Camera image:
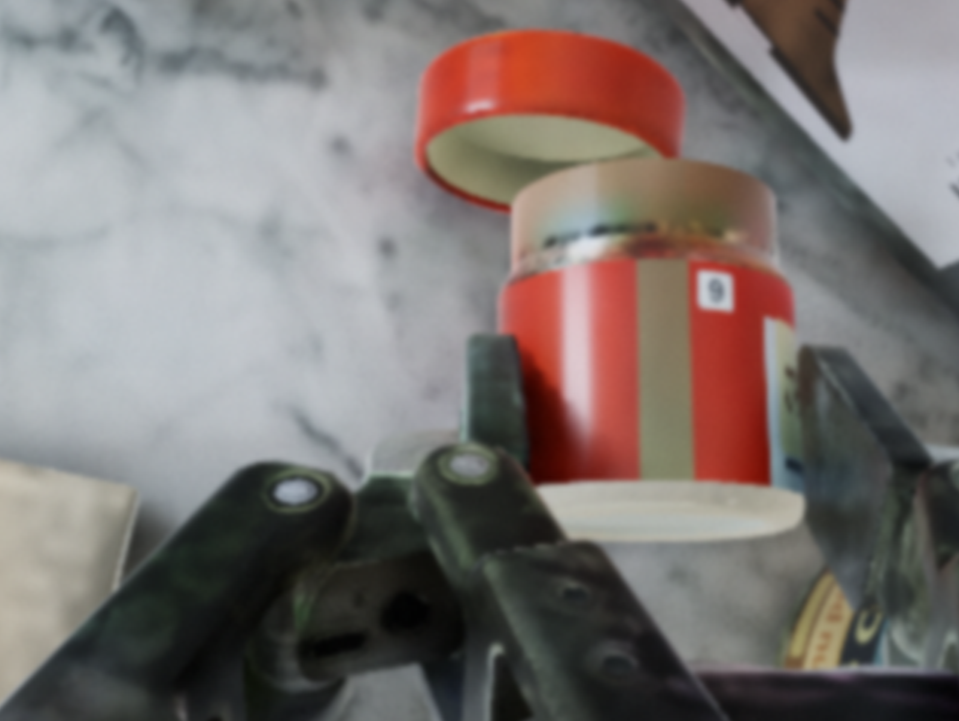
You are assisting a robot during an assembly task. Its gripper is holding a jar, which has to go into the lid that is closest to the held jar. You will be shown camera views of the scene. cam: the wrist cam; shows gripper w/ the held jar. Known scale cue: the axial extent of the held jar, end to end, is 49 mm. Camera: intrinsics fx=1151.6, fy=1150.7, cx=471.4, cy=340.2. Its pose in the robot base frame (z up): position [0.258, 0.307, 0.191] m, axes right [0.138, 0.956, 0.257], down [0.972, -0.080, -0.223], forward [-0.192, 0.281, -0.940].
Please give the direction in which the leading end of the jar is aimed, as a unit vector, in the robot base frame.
[-0.99, 0.17, -0.01]

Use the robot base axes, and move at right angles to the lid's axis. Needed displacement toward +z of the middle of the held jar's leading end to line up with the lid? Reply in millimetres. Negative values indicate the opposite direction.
-10.8

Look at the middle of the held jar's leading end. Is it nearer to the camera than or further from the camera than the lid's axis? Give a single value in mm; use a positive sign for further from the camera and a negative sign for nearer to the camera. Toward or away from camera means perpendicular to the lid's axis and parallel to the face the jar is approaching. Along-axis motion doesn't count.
-6.1

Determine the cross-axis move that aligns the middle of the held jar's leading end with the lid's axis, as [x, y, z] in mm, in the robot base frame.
[-3.0, -12.4, -10.8]

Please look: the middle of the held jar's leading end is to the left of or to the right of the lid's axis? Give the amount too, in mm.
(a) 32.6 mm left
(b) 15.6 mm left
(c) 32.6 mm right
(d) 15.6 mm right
d

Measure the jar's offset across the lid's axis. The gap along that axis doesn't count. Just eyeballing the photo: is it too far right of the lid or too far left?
It's too far right.

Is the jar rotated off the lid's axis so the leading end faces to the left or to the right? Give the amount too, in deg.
Left, 4°

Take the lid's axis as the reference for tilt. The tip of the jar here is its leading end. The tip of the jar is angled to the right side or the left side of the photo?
It is angled to the left side.

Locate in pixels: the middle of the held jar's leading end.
x=641, y=210

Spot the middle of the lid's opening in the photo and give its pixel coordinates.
x=545, y=170

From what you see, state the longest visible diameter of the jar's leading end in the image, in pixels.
264 px

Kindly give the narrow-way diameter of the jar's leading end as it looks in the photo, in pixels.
95 px

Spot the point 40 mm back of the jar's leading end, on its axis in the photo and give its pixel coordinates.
x=646, y=466

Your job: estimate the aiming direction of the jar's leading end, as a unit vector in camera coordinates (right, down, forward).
[0.02, -0.97, 0.25]

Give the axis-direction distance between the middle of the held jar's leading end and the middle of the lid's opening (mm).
8.3 mm

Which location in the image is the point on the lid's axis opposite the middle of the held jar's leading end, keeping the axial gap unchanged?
x=541, y=218

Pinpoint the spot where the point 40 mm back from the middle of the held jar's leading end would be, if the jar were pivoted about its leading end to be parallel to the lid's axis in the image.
x=626, y=464

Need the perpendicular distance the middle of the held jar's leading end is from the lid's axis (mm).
16.7 mm
